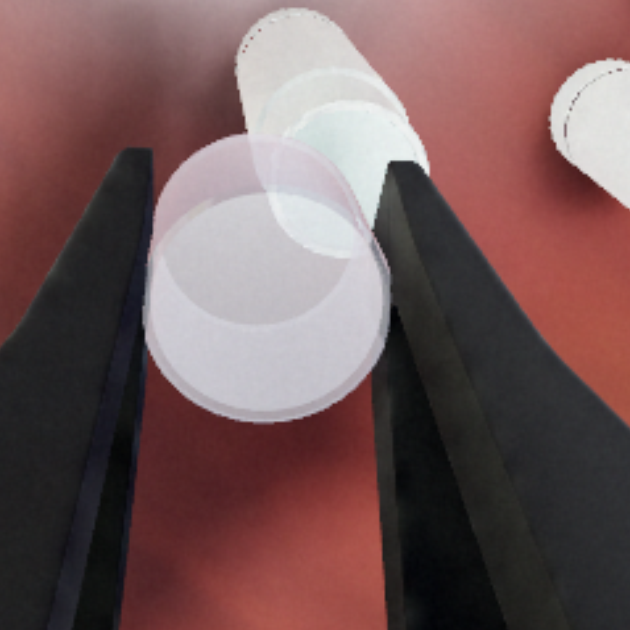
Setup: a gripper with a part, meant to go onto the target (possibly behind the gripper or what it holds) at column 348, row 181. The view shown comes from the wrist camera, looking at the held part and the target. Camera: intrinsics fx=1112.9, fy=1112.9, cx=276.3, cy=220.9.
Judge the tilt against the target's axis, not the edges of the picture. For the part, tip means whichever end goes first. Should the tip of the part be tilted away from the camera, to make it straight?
No
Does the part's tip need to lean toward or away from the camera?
It needs to lean toward the camera.
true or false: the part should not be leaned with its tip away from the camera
true
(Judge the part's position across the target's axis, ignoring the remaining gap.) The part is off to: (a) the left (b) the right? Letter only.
a
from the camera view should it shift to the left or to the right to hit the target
to the right
